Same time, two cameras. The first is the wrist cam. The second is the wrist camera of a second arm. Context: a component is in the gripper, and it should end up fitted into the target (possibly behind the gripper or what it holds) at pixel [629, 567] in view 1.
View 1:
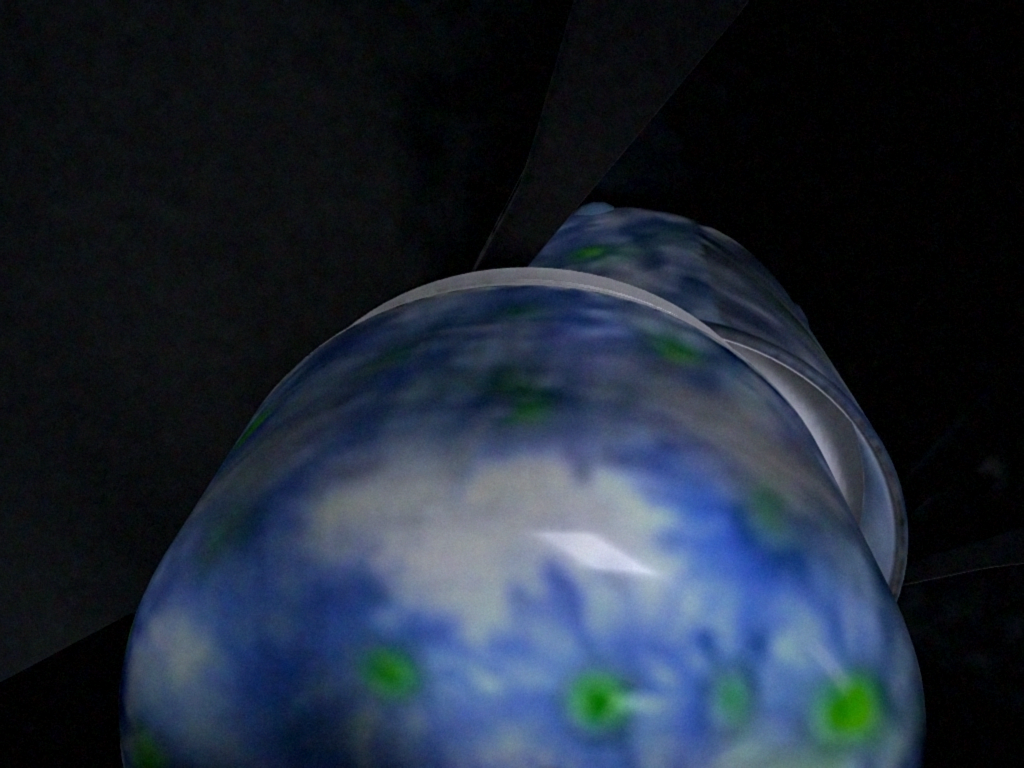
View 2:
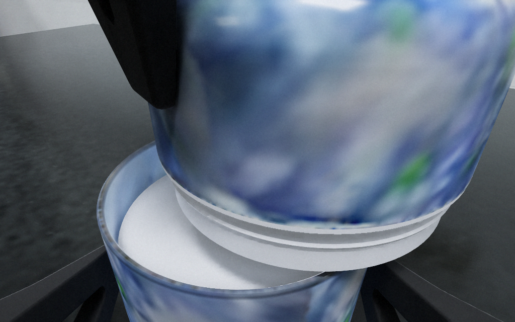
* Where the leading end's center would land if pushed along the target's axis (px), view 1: (530, 506)

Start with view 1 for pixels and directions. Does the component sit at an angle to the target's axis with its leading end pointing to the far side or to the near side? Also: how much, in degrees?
Near side, 1°
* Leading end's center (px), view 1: (529, 514)
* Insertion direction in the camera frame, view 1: [0.07, -0.43, 0.90]

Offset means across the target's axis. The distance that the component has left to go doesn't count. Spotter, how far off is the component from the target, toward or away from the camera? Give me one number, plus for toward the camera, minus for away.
+11.6 mm
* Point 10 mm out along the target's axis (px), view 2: (242, 152)
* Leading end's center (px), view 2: (303, 171)
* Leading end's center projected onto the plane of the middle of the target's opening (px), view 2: (302, 177)
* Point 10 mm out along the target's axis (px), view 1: (632, 607)
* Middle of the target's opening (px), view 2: (242, 178)
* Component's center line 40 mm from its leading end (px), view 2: (314, 44)

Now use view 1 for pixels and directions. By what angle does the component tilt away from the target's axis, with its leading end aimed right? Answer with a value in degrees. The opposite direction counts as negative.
-1
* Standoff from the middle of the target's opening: 2.5 mm

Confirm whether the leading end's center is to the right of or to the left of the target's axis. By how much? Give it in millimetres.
Left, 15.9 mm
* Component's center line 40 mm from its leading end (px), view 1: (518, 705)

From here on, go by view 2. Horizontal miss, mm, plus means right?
19.6 mm

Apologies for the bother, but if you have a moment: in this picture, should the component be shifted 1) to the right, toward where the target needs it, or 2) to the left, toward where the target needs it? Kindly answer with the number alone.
2
